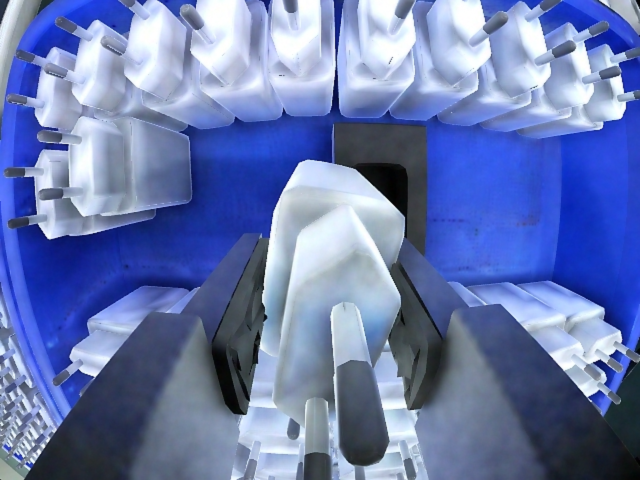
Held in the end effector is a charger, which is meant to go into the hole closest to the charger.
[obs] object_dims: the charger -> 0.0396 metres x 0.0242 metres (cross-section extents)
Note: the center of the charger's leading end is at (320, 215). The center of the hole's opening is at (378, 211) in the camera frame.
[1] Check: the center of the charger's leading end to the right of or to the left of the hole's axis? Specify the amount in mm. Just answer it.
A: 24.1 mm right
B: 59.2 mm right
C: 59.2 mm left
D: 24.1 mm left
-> D

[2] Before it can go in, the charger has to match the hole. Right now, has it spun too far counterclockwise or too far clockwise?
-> clockwise

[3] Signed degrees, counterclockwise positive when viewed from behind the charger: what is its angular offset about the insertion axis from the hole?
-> -12

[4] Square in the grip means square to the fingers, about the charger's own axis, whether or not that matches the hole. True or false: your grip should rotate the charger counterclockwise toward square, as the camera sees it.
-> True

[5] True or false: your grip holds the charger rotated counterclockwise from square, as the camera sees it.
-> False

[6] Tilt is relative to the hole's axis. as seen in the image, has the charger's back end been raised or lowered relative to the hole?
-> it's been lowered.

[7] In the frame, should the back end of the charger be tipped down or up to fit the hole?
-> up

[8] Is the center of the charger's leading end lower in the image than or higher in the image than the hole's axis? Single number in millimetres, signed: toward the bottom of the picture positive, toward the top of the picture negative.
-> 0.9

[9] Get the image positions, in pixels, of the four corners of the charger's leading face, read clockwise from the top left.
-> (297, 156), (364, 170), (341, 269), (280, 258)

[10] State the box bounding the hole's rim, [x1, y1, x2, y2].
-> [349, 162, 407, 258]

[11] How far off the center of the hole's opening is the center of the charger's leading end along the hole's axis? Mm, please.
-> Can't tell exactly from nearly end-on: about 2 to 16 mm. A side view would help.

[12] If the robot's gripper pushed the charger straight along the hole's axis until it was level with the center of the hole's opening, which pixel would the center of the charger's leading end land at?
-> (321, 212)

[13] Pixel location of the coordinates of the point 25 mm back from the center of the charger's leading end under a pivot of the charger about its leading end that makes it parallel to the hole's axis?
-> (319, 224)

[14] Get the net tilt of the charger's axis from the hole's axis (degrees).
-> 10

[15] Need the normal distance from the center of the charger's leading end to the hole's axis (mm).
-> 24.1
